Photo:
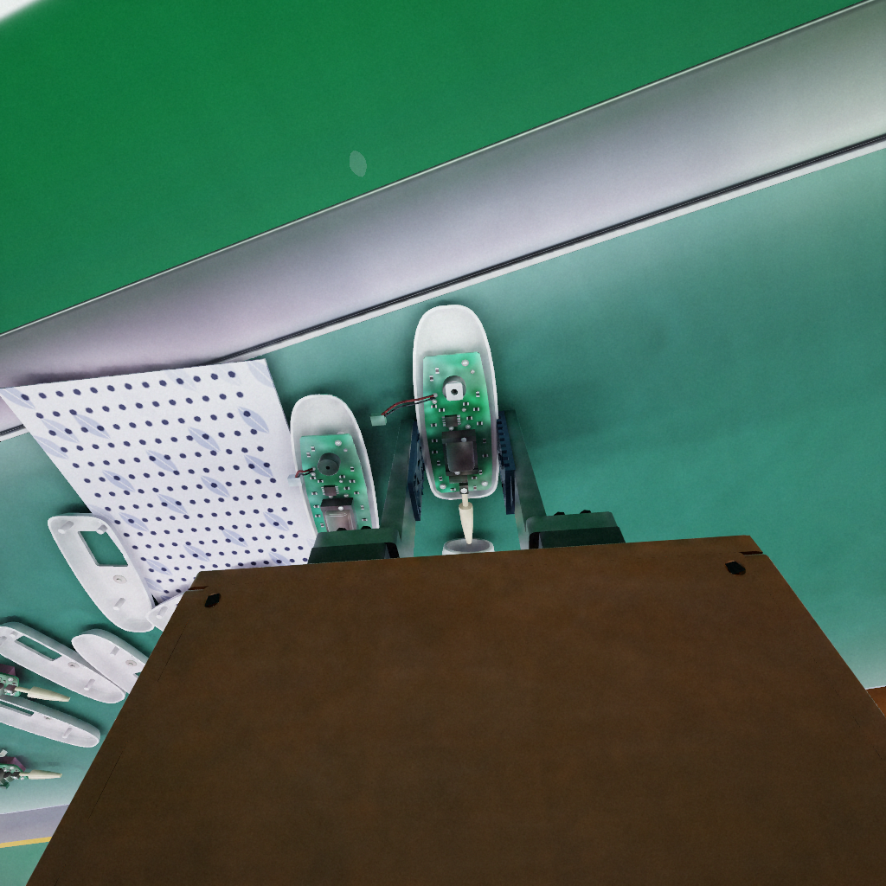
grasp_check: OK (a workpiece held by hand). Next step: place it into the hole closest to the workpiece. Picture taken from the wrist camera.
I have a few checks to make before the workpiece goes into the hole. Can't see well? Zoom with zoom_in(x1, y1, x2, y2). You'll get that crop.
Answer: zoom_in(430, 460, 530, 560)
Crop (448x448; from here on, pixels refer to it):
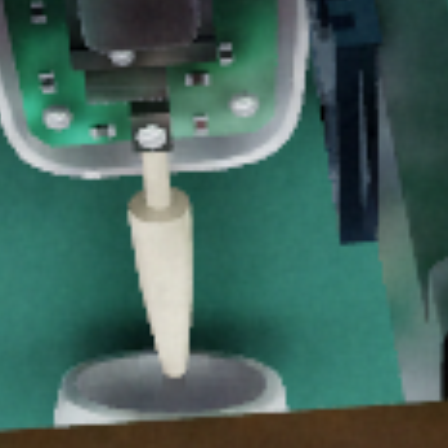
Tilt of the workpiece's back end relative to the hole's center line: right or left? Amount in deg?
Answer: left, 5°
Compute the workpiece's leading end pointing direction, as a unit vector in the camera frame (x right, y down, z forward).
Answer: [0.10, 0.85, 0.52]
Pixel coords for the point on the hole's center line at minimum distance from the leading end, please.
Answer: (171,378)
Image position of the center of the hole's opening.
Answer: (171,383)
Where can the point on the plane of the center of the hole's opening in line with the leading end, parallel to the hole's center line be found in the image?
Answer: (174,373)
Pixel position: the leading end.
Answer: (174,368)
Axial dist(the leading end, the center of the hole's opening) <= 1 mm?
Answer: yes
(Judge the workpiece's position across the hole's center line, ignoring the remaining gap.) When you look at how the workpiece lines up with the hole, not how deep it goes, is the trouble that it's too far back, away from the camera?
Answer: Yes
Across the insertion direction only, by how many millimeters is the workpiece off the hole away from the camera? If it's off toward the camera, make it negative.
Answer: +1.7 mm
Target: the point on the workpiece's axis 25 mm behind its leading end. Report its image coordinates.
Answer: (158,201)
